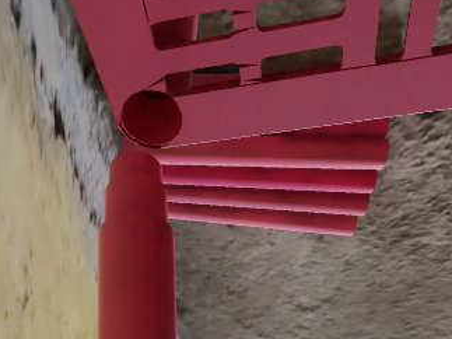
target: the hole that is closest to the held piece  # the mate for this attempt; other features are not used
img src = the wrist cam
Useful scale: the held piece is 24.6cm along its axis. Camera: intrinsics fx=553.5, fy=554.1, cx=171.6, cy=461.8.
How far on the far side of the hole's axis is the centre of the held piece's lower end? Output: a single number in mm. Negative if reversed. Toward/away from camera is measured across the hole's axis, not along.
0.6

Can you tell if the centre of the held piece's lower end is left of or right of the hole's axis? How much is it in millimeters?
Left, 3.2 mm

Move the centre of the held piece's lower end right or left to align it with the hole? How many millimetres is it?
Right, 3.2 mm

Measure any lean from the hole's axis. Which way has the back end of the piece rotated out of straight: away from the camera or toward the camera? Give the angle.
Away from the camera, 4°

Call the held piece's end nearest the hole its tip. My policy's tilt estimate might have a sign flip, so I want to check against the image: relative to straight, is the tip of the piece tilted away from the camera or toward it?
The tip is tilted toward the camera.

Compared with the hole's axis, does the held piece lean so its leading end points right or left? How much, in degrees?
Left, 7 deg

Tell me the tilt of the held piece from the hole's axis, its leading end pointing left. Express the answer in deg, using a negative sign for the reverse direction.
7

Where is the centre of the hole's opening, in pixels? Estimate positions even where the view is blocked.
[151, 118]

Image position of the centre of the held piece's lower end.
[135, 171]

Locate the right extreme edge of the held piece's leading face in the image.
[162, 174]

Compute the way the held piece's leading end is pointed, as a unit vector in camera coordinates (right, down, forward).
[-0.02, -0.98, 0.22]

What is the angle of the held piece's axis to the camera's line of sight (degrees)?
50 deg

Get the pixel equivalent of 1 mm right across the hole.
2.9

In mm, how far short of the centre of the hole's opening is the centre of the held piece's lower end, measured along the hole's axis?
23.4 mm

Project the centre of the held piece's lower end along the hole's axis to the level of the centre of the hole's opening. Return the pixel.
[142, 118]

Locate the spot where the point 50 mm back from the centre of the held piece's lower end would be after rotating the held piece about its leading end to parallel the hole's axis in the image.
[118, 300]

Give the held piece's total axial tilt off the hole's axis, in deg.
8 deg
